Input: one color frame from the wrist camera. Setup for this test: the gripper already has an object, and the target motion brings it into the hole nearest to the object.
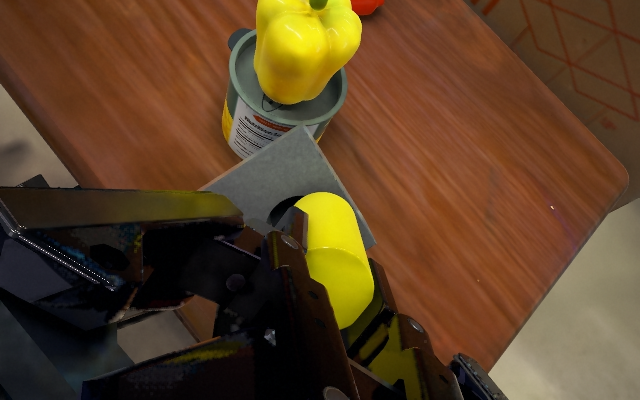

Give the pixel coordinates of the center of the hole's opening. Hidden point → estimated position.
[301, 231]

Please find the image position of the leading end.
[321, 224]

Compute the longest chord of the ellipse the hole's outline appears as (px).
73 px

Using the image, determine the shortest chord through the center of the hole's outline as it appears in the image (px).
70 px

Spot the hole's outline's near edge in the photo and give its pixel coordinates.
[300, 195]

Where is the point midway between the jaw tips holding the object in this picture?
[321, 257]

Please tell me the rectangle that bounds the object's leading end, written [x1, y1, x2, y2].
[287, 191, 356, 256]

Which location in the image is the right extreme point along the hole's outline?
[338, 229]

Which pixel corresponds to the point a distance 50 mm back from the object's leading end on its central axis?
[325, 279]

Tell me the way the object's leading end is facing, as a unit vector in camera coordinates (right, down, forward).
[-0.02, -0.30, 0.95]

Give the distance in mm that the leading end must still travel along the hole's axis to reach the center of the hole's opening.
2.9 mm

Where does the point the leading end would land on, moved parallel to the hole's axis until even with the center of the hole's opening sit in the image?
[321, 222]

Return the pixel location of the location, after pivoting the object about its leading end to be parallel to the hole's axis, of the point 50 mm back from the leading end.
[326, 266]

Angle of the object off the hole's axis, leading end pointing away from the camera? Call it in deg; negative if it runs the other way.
-5.0

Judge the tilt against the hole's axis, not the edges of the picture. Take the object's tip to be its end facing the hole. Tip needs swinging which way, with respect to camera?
Away from the camera.

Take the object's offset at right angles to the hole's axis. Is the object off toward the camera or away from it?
toward

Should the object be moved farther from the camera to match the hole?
Yes
